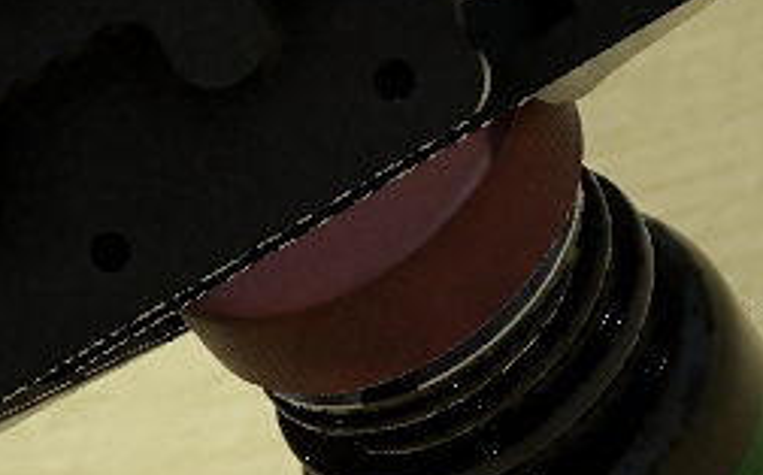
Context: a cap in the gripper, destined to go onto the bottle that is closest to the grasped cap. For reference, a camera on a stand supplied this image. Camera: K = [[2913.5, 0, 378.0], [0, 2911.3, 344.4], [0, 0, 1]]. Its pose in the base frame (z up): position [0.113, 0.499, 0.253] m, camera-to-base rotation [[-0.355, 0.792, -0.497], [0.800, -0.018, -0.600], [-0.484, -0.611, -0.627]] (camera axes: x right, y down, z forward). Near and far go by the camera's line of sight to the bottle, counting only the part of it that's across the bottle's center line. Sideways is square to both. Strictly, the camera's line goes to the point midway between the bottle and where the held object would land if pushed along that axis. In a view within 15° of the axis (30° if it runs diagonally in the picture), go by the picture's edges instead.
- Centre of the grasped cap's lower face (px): (382, 211)
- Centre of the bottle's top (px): (401, 247)
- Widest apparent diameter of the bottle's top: 390 px
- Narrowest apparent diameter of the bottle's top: 237 px
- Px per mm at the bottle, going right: 10.8
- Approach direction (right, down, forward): [0.48, 0.61, 0.63]
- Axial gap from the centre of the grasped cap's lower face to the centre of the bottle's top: 4.4 mm
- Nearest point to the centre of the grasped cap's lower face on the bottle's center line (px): (378, 217)
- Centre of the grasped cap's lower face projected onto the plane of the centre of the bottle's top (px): (405, 241)

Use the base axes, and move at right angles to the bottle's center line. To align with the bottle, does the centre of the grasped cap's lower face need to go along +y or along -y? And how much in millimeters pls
0.1 mm -y

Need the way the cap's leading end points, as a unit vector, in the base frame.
[-0.06, -0.04, -1.00]

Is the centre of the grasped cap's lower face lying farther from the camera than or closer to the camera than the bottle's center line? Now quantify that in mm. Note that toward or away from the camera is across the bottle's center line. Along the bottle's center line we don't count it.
0.4 mm farther

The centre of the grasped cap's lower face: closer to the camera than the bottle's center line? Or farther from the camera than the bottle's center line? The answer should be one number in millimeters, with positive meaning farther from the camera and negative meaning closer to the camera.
0.4

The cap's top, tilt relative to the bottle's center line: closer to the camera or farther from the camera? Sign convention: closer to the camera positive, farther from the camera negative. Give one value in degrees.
4

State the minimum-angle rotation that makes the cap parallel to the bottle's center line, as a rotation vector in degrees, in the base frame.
[2, -3, 0]

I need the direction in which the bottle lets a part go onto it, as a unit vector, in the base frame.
[0.00, 0.00, -1.00]

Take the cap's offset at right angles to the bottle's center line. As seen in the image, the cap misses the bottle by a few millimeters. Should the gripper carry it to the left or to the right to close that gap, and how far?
To the left, 0.6 mm
